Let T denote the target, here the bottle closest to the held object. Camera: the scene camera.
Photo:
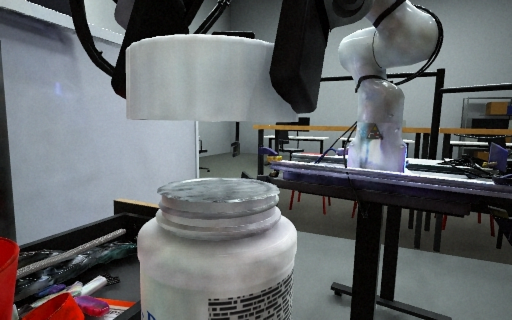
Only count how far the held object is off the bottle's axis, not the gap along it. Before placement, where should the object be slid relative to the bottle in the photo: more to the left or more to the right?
It should be slid more to the right.
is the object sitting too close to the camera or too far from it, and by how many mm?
too close to the camera, 4.9 mm
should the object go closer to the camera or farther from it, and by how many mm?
farther from the camera, 4.9 mm
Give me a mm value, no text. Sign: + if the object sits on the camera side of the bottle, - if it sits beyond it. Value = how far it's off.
4.9
